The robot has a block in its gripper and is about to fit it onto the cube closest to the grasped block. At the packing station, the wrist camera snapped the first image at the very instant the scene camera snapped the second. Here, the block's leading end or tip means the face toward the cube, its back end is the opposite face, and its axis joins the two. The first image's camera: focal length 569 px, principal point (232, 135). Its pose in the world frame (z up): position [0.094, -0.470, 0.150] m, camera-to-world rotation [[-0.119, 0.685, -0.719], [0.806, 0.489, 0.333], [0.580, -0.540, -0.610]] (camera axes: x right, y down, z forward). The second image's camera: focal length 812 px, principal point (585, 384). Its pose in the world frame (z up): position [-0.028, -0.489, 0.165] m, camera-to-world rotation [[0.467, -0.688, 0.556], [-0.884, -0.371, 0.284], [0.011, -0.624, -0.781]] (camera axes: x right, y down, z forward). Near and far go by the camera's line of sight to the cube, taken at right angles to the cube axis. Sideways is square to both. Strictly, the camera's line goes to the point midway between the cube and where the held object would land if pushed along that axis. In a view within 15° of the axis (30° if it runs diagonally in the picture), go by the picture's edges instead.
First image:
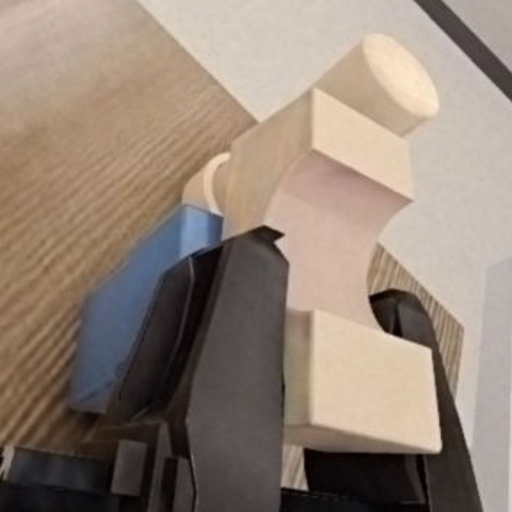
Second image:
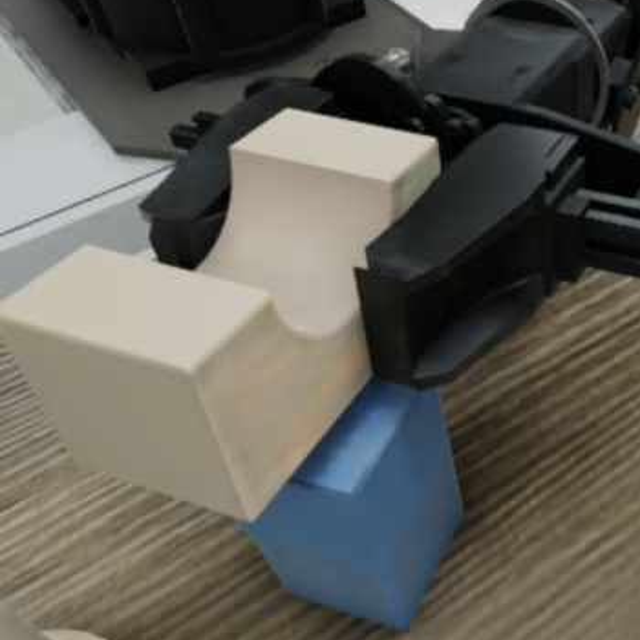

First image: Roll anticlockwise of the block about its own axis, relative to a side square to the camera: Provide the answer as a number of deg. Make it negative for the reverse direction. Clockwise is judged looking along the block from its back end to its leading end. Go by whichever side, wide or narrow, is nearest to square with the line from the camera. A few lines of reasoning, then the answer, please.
Across its leading end, its midline runs from (265, 441) to (278, 164)
Square to the camera, that would run from (324, 429) to (226, 155)
So it's rolled about 30° clockwise
Final answer: -30
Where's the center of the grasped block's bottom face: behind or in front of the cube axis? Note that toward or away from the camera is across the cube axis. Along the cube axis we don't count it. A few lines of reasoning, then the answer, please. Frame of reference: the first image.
The first image: leading end at (272, 283), cube at (236, 276)
The second image: leading end at (288, 361), cube at (316, 404)
Let g be the gap along the axis, d the offset away from the first image's camera, and s the offset downward in the first image
s ≈ 5.5 mm
In the first image it looks 5.7 mm out along the axis: 0.7 g + 0.72 d - 0.02 s = 5.7
In the second image it looks -1.6 mm across the axis (right is positive): -0.99 d + 0.13 s = -1.6
Solving: g = 5.9 mm, d = 2.3 mm
Final answer: Behind
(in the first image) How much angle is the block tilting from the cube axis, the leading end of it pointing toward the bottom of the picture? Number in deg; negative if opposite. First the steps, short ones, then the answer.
Leading end at (272, 283)
20 mm back along its center line: (339, 259)
If it were straight, that would be at (336, 244)
The difference has a component of 13.8 px toward the bottom of the picture
At about 5.33 px/mm, that's 13.8 / 5.33 = 2.6 mm
Its back end leans asin(2.6 / 20) = 7° that way, so its leading end points toward the top of the picture
Final answer: -7
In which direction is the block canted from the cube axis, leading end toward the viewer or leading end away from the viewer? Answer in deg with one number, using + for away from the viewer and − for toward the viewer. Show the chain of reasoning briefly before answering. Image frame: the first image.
Leading end at (272, 283)
20 mm back along its center line: (339, 259)
If it were straight, that would be at (336, 244)
The difference has a component of 4.5 px toward the viewer
At about 3.05 px/mm, that's 4.5 / 3.05 = 1.5 mm
Its back end leans asin(1.5 / 20) = 4° that way, so its leading end points away from the viewer
Final answer: 4
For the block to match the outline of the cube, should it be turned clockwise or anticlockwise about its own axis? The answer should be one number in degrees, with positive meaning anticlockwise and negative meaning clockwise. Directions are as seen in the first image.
1
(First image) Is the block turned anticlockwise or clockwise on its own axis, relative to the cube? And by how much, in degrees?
Clockwise, 1°
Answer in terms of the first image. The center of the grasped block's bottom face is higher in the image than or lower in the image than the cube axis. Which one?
Lower
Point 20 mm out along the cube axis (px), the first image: (294, 237)
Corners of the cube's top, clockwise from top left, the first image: (181, 198), (283, 236), (294, 357), (175, 328)
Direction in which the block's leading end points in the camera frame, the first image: [-0.60, 0.41, 0.69]
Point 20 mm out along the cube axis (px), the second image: (283, 323)
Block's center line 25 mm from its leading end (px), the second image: (251, 231)
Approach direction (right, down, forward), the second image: [-0.01, 0.62, 0.78]
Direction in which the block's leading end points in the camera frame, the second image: [-0.04, 0.73, 0.68]
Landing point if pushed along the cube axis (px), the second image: (298, 384)
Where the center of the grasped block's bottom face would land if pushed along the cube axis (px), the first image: (256, 293)
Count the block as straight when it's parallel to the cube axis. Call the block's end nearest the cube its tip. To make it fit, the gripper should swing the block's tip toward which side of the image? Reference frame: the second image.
Right
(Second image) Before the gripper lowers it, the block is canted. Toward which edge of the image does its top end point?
Right
